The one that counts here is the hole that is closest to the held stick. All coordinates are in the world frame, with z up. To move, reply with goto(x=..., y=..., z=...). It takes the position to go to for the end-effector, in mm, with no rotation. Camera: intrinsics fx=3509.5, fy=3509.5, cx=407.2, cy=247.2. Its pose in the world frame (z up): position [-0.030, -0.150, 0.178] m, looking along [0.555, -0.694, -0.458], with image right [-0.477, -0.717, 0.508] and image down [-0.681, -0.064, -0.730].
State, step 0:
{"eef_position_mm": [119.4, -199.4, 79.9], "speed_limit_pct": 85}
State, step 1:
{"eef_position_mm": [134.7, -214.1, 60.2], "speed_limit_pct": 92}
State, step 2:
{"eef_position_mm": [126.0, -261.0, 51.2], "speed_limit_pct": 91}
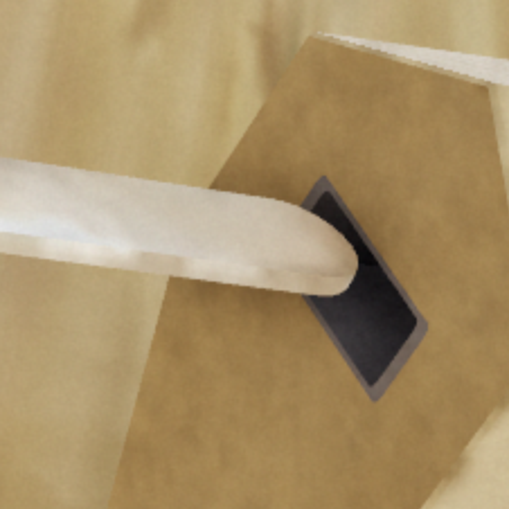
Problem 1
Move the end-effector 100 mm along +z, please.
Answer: goto(x=126.0, y=-261.0, z=151.2)

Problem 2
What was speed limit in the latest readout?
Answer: 91%

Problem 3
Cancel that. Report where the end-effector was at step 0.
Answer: [119.4, -199.4, 79.9]
